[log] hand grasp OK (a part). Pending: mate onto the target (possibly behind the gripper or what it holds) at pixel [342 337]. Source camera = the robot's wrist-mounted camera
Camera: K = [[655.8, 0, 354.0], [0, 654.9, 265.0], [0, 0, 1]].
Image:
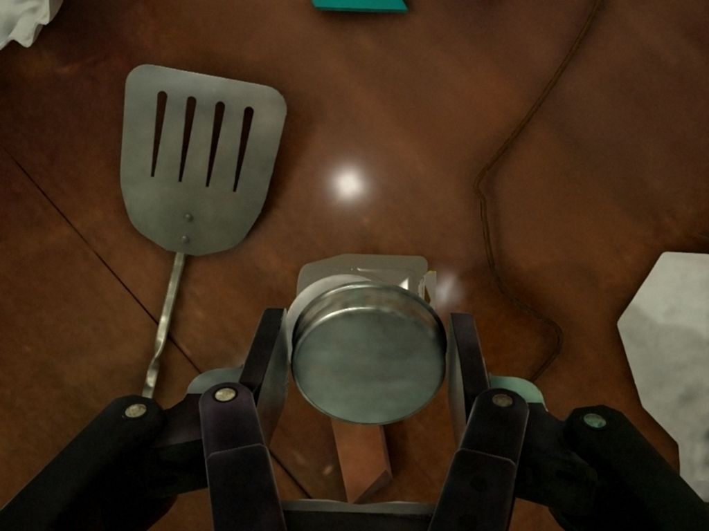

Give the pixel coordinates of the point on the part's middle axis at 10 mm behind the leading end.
(368,367)
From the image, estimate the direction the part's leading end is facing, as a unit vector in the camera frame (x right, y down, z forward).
[0.04, -0.52, 0.85]
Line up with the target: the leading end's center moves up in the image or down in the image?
Down
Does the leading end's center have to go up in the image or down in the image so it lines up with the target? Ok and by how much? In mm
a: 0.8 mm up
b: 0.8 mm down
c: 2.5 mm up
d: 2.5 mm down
b
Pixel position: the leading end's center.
(369,344)
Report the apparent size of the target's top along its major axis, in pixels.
124 px
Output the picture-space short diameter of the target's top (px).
118 px
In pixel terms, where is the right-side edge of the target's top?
(405,339)
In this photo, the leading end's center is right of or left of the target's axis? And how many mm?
Right, 10.7 mm
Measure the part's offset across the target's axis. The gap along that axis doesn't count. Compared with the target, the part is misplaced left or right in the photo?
Right
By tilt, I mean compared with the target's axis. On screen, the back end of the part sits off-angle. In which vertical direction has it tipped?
Down
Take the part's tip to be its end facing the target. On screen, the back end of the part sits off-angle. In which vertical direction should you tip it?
Up
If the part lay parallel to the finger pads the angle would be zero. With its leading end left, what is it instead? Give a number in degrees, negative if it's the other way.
+0.1
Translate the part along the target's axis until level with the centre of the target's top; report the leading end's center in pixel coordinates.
(376,335)
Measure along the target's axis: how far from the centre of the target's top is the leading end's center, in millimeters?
Can't tell exactly from nearly end-on: probably 0 to 20 mm. A side view would help.
